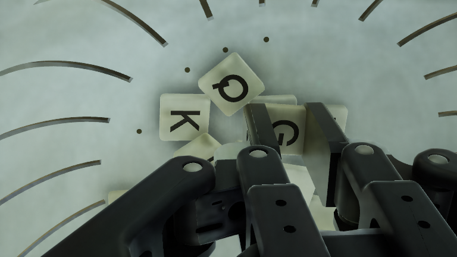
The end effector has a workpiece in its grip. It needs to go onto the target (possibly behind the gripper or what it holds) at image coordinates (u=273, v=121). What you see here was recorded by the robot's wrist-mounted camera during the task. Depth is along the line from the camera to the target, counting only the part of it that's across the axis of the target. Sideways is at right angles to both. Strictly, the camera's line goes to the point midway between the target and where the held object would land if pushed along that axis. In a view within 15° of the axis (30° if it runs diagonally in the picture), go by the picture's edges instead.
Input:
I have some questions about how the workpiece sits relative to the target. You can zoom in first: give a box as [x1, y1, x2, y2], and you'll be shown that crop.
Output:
[240, 50, 340, 150]
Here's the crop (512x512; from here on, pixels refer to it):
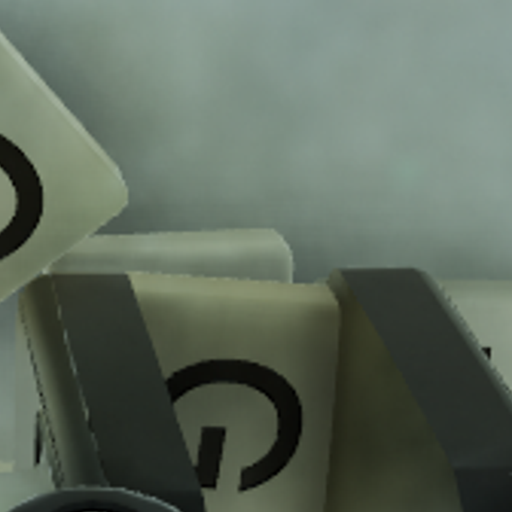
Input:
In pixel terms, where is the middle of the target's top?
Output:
[170, 366]
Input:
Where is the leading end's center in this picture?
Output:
[212, 395]
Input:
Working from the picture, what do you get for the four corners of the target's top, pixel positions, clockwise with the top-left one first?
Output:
[48, 257], [298, 246], [286, 470], [47, 482]
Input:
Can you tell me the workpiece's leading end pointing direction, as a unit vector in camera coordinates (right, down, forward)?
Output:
[-0.07, -0.44, 0.90]
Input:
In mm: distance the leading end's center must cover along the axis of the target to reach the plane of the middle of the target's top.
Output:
10.5 mm
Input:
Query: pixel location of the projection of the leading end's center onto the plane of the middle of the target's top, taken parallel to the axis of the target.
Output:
[187, 336]
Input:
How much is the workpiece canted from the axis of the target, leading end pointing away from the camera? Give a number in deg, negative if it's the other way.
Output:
0
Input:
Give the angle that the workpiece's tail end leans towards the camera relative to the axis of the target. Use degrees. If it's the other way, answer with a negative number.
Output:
0
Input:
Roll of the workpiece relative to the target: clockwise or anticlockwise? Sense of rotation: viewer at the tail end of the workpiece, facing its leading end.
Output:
Clockwise
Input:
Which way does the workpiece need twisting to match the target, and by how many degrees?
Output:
Counterclockwise, 7°
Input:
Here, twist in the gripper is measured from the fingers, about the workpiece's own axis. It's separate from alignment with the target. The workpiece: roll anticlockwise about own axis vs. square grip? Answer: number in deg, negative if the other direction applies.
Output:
-5
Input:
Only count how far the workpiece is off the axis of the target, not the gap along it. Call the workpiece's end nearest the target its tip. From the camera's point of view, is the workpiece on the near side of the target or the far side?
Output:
The near side.
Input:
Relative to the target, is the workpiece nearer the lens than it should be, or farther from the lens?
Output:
Nearer
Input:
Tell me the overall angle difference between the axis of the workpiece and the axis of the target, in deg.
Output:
1
